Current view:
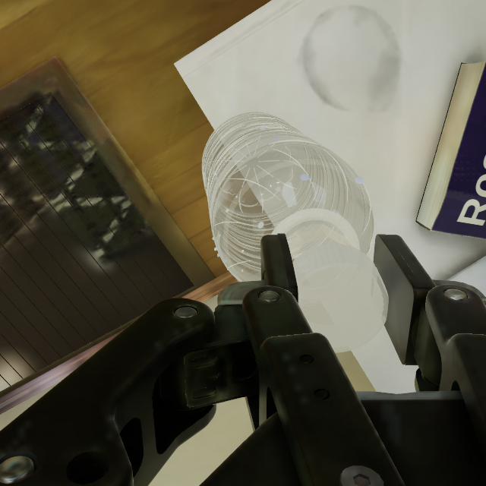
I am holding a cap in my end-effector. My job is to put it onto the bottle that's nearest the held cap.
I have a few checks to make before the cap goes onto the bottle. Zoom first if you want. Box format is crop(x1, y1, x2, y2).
crop(220, 190, 400, 370)
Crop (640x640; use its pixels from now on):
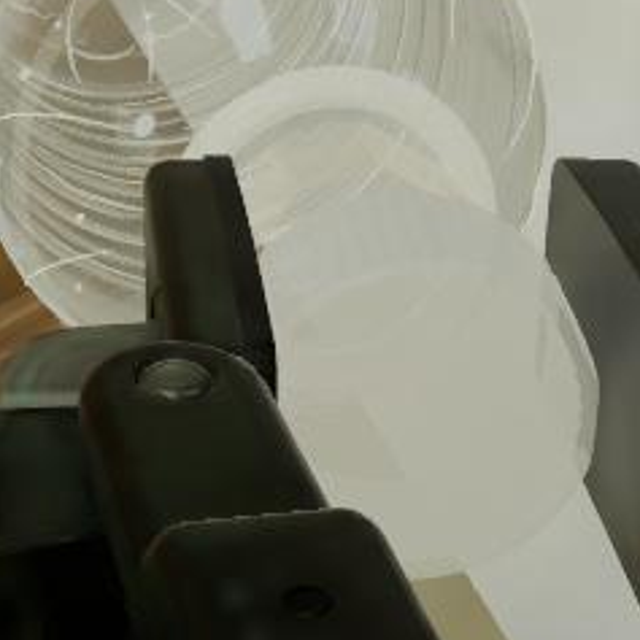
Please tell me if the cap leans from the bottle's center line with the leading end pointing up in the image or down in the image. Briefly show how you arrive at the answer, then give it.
Leading end at (392, 349)
10 mm back along its center line: (411, 407)
If it were straight, that would be at (424, 399)
The difference has a component of 8.6 px down in the image
At about 11.62 px/mm, that's 8.6 / 11.62 = 0.7 mm
Its tail end leans asin(0.7 / 10) = 4° that way, so its leading end points up in the image
=> up
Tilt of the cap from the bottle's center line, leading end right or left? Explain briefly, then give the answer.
Leading end at (392, 349)
10 mm back along its center line: (411, 407)
If it were straight, that would be at (424, 399)
The difference has a component of 12.1 px left
At about 12.43 px/mm, that's 12.1 / 12.43 = 1.0 mm
Its tail end leans asin(1.0 / 10) = 6° that way, so its leading end points right
=> right
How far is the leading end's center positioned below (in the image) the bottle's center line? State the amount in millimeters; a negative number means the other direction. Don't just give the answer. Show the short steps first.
Leading end at (392, 349), bottle at (361, 281)
Gap along the axis ≈ 10.1 mm
Pushed straight on, it lands at (364, 304)
Its miss has a component of 23.0 px down in the image
Scale that way ≈ 10.6 px/mm
Offset = 23.0 / 10.6 = 2.2 mm
=> 2.2
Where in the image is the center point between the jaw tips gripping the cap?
(383, 270)
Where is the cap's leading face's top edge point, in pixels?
(403, 188)
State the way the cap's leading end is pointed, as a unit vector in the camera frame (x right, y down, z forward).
[0.00, -0.39, 0.92]
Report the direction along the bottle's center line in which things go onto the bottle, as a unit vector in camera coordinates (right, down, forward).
[-0.10, -0.32, 0.94]
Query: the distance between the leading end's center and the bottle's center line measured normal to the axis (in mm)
2.2 mm
